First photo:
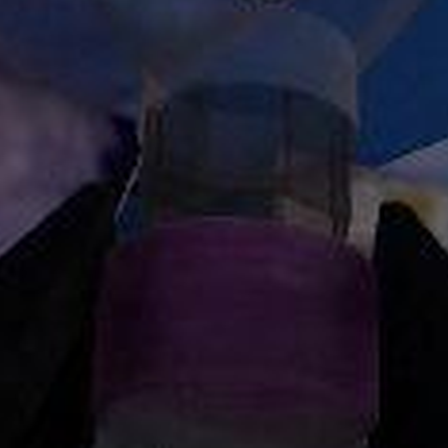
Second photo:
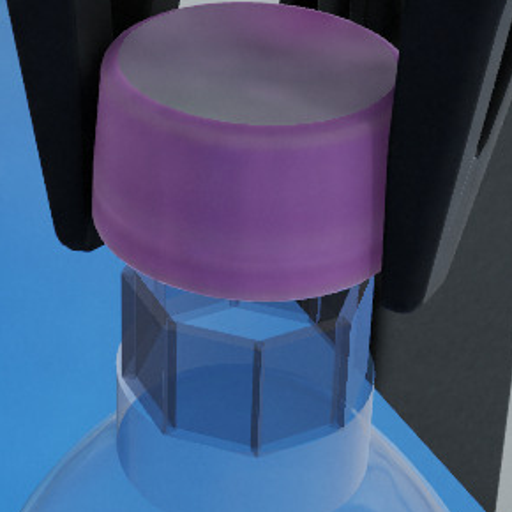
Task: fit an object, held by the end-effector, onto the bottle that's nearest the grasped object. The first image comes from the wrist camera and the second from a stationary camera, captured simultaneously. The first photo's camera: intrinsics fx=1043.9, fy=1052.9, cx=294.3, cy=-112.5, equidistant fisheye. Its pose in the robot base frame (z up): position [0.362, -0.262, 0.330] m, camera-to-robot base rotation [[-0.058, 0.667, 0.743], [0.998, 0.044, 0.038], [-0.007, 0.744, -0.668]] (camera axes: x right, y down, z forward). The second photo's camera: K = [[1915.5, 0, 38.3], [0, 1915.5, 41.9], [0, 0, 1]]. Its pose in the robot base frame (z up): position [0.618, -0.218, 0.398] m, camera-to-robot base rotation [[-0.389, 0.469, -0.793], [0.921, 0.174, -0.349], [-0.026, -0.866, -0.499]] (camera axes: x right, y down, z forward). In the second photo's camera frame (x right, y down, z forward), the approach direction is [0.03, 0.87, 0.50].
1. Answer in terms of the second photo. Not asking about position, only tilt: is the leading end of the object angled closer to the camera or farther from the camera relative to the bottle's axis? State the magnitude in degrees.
5° closer

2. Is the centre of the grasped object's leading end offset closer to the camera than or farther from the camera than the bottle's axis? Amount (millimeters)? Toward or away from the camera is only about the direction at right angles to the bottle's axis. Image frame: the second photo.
0.4 mm farther
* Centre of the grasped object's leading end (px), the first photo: (239, 282)
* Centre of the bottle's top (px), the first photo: (244, 233)
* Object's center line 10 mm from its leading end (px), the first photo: (236, 367)
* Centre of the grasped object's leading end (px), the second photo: (247, 218)
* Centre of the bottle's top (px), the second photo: (248, 270)
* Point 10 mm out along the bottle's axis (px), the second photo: (250, 185)
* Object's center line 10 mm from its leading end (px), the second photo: (253, 126)
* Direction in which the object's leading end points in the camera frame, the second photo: [0.00, 0.90, 0.43]
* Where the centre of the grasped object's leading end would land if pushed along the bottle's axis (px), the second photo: (245, 267)
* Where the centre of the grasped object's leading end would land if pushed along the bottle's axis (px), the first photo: (241, 232)

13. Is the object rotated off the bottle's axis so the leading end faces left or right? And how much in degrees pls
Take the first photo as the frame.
0°
